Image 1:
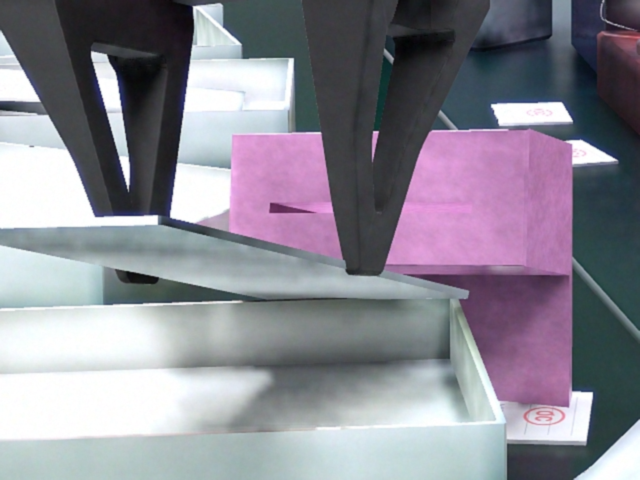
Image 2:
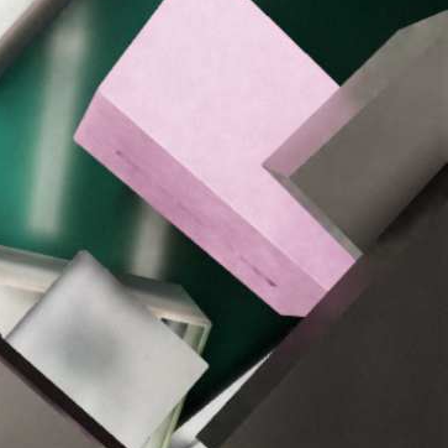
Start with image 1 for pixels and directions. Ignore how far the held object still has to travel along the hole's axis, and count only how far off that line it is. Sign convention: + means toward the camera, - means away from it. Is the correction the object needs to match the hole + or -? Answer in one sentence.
The correction is -.
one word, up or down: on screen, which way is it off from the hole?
down
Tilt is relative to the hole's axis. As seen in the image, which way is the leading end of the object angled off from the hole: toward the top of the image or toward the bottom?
bottom
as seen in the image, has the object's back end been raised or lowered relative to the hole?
it's been raised.
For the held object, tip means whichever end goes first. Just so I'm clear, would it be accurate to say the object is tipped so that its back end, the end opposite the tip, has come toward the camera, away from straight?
No
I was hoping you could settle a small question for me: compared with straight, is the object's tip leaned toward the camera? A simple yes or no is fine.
Yes
